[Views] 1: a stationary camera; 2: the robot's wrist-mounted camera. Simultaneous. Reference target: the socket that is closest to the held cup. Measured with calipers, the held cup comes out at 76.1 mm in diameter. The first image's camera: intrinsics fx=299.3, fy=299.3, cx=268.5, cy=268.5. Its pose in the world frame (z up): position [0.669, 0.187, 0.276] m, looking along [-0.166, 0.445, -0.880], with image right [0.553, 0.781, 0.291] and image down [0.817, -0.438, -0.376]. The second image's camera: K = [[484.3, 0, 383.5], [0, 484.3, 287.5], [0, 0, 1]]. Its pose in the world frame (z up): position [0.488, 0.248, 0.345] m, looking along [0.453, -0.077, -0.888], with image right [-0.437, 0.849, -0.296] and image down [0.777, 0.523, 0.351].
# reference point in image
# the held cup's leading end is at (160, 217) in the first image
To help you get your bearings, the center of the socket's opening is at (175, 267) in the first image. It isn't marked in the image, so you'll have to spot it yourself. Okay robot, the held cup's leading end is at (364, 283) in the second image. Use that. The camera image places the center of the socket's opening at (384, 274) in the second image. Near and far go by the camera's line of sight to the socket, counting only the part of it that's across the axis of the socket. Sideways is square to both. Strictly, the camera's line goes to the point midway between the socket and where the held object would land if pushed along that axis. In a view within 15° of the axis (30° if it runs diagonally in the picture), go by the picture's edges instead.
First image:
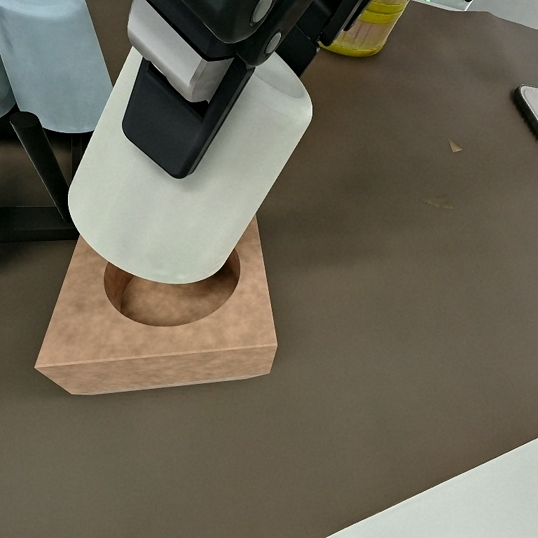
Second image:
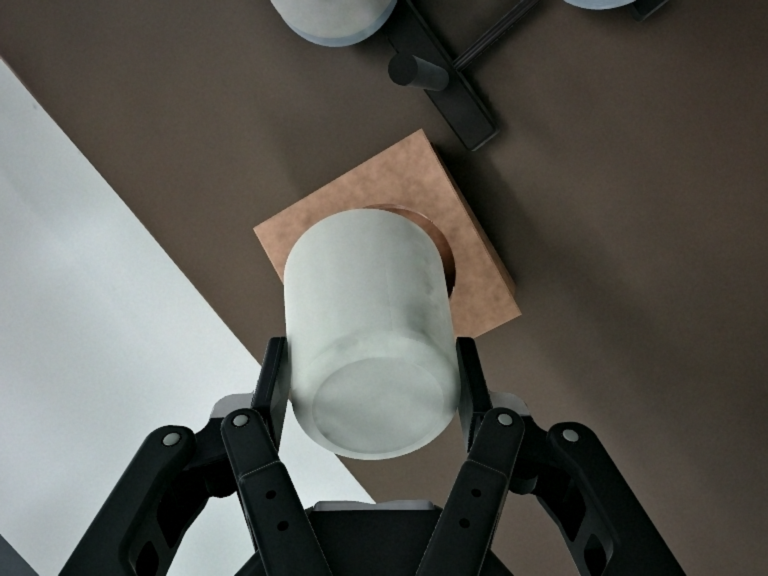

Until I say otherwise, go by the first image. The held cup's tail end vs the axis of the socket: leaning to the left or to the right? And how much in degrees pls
28.1° right
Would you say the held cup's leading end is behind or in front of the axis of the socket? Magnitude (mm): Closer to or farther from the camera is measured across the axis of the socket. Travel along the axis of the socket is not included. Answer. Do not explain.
4 mm in front
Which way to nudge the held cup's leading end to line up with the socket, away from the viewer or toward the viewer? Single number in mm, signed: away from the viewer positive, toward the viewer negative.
+4
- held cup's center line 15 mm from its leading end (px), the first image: (172, 196)
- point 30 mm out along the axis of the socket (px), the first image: (166, 232)
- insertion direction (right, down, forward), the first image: [-0.10, 0.62, 0.78]
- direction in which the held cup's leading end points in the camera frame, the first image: [-0.57, 0.54, 0.62]
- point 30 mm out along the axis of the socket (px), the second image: (376, 278)
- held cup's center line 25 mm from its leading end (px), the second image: (367, 312)
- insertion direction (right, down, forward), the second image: [0.14, -0.08, 0.99]
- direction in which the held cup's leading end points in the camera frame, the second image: [-0.09, -0.51, 0.85]
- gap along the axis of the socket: 44 mm
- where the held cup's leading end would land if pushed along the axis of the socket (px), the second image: (378, 277)
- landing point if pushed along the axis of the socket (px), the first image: (174, 272)
